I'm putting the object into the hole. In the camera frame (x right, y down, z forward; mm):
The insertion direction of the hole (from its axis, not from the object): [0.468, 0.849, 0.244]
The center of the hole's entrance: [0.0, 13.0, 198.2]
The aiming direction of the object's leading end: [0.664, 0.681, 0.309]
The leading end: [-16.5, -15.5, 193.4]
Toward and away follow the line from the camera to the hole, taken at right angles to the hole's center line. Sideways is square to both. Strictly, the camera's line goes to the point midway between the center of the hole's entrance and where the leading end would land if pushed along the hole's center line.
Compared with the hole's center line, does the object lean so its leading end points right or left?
Right
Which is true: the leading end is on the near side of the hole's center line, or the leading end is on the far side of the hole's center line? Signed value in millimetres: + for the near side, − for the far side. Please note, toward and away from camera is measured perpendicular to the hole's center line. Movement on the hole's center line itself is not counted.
-3
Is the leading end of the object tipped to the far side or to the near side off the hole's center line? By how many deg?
4° to the far side
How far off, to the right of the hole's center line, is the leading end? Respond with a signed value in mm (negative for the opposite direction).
-1
